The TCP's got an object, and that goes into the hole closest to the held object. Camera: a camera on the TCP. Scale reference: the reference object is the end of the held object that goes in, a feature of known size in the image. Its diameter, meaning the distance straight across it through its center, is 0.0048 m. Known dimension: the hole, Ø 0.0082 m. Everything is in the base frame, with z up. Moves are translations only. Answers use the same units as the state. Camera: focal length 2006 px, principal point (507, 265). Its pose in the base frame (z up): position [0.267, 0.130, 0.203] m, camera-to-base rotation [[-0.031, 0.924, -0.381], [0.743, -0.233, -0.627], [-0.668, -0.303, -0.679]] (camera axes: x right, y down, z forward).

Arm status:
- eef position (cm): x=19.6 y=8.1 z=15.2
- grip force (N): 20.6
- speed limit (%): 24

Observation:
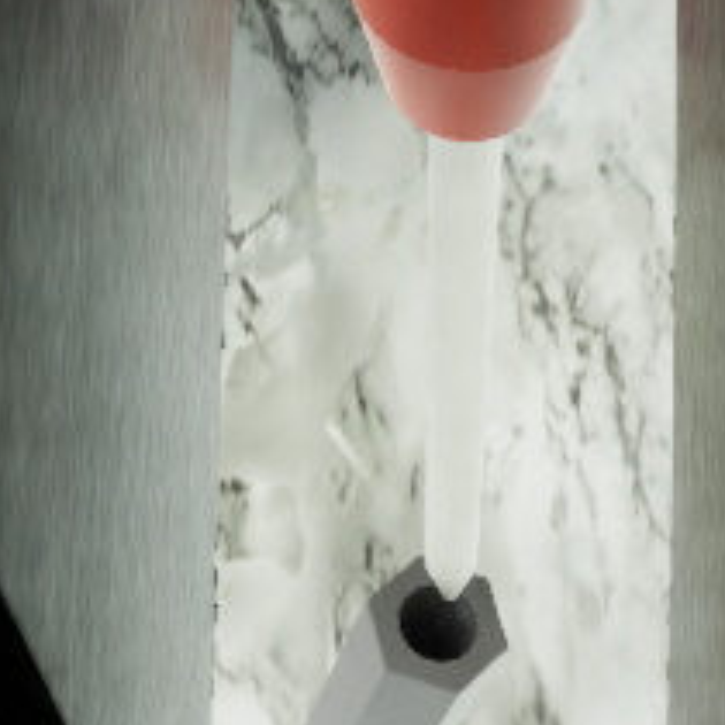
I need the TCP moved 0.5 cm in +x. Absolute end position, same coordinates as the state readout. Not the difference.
x=20.1 y=8.1 z=15.2
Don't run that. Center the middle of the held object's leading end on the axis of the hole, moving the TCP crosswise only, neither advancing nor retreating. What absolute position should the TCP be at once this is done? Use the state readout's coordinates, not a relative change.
x=19.6 y=8.1 z=15.1
